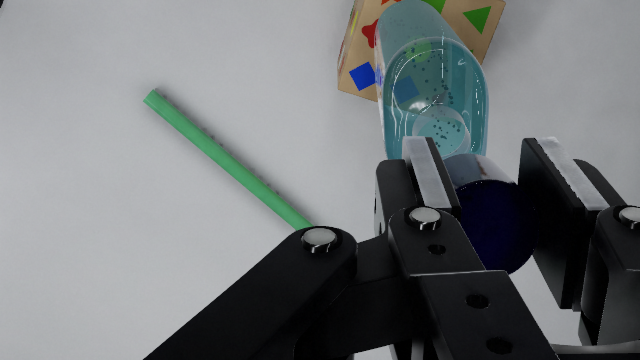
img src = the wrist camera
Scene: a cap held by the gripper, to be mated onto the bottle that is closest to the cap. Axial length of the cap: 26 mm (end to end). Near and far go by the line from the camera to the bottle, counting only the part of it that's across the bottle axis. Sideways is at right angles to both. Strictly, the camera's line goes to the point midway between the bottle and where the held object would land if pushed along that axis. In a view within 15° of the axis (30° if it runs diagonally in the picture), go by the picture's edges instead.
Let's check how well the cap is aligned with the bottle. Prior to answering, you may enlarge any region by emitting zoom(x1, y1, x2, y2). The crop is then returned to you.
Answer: zoom(320, 30, 560, 270)
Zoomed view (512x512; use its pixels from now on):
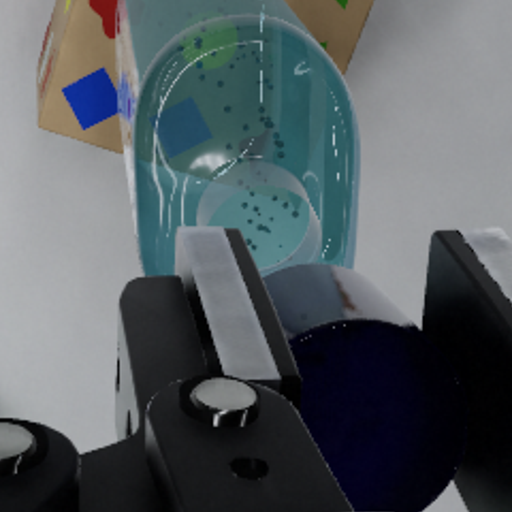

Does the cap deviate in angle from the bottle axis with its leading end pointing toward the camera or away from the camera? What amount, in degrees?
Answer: Away, 7°

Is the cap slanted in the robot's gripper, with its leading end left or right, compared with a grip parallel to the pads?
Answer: Right

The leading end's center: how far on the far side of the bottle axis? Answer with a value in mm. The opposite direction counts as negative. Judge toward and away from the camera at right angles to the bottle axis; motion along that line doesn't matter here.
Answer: 7

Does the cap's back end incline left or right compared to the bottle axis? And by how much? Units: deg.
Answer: Right, 3°
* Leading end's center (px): [310, 356]
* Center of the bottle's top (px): [256, 217]
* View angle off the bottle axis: 20°
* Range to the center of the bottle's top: 20.8 cm
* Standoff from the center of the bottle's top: 32 mm
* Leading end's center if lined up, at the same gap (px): [289, 308]
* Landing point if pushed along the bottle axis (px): [274, 259]
